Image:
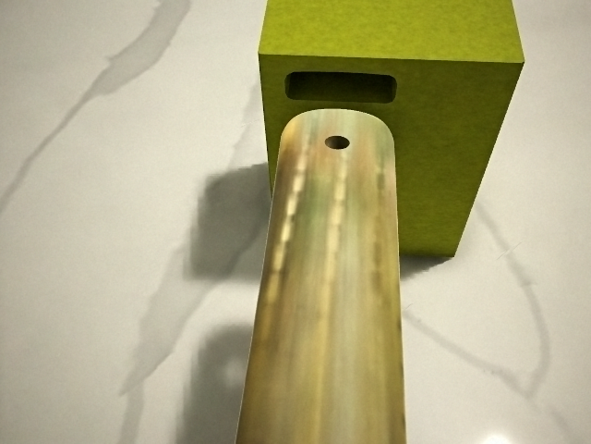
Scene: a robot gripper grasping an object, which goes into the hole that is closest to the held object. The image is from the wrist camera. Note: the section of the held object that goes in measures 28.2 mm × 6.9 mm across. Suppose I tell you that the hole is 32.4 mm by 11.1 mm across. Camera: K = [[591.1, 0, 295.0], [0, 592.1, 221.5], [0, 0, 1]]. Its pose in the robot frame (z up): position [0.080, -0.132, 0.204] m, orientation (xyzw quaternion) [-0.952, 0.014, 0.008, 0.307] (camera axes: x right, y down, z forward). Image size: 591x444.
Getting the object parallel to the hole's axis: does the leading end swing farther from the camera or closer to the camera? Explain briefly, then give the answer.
Leading end at x=338, y=116
50 mm back along its center line: x=330, y=242
If it were straight, that would be at x=329, y=278
The difference has a component of 29.8 px closer to the camera
At about 2.51 px/mm, that's 29.8 / 2.51 = 11.9 mm
Its back end leans asin(11.9 / 50) = 14° that way, so its leading end points farther from the camera
So: Closer
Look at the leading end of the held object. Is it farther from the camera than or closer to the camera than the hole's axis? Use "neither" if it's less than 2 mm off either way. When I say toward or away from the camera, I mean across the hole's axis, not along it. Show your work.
Leading end at x=338, y=116, hole at x=340, y=87
Gap along the axis ≈ 16.5 mm
Pushed straight in, it lands at x=340, y=75
Its miss has a component of 11.7 px closer to the camera
Scale that way ≈ 2.71 px/mm
Offset = 11.7 / 2.71 = 4.3 mm
So: Closer
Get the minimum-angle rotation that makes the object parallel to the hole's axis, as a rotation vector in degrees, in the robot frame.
[14, -1, 0]
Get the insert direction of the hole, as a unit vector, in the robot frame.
[0.10, 0.99, 0.00]
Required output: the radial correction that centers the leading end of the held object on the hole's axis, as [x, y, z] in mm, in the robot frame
[0.0, 0.0, -4.3]
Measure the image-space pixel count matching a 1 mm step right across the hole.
3.5
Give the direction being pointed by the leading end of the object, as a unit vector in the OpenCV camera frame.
[0.09, -0.65, 0.76]
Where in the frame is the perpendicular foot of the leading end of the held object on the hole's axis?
x=337, y=128
